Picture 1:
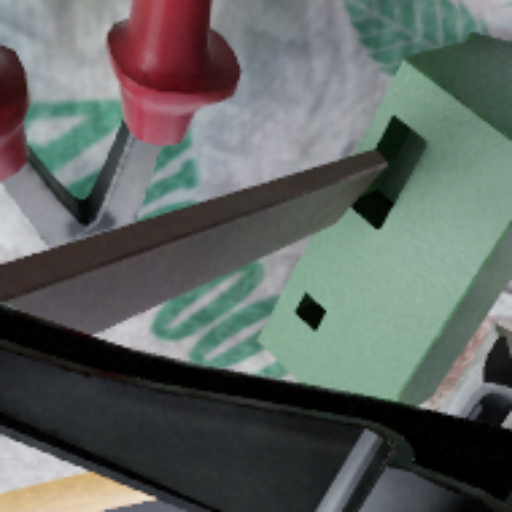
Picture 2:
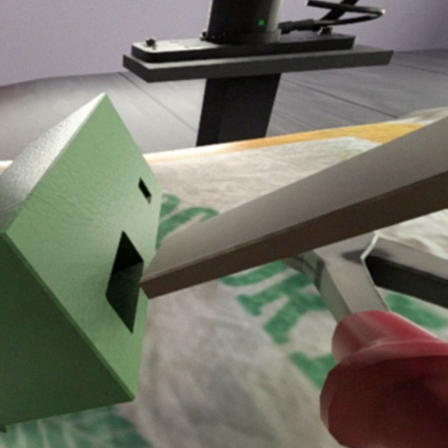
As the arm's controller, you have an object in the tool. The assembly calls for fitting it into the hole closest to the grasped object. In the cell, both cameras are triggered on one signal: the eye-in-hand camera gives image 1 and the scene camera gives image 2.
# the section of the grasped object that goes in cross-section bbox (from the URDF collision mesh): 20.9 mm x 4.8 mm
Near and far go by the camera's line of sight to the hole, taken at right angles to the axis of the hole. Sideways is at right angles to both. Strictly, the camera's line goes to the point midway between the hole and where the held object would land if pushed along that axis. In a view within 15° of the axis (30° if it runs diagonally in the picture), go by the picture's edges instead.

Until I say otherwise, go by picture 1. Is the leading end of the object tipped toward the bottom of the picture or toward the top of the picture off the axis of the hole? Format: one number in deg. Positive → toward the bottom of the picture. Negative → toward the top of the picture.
0.7

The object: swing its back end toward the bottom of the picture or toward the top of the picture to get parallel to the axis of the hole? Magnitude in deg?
Down, 0.7°

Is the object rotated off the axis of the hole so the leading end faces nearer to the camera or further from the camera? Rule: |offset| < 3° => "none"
Further

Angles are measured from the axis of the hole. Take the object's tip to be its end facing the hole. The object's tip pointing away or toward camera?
away

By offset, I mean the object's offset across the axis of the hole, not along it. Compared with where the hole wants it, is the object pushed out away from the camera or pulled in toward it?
Pushed out

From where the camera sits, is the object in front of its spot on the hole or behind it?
behind

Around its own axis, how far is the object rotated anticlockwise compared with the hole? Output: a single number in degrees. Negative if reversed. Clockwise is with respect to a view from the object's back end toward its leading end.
-9.0

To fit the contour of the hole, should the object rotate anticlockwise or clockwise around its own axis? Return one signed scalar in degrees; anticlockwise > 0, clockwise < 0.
9.0
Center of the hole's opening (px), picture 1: (385, 174)
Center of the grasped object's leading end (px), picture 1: (355, 187)
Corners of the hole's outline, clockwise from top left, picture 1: (393, 114), (429, 142), (378, 232), (345, 203)
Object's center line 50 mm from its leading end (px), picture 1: (241, 231)
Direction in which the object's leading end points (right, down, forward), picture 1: [0.49, -0.10, 0.87]
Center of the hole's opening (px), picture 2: (127, 276)
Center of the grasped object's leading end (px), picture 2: (156, 266)
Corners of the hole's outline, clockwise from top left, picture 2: (122, 228), (144, 261), (132, 335), (104, 297)
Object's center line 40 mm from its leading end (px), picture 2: (364, 188)
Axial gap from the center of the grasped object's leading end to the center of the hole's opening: 5.2 mm
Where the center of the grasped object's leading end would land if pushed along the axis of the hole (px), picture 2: (136, 274)
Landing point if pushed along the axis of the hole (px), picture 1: (367, 181)

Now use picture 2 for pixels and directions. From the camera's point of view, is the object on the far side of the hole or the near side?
The far side

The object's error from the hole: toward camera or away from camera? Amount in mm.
Away from camera, 5.7 mm.

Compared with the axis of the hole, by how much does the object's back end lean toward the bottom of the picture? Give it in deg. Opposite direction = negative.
0.3
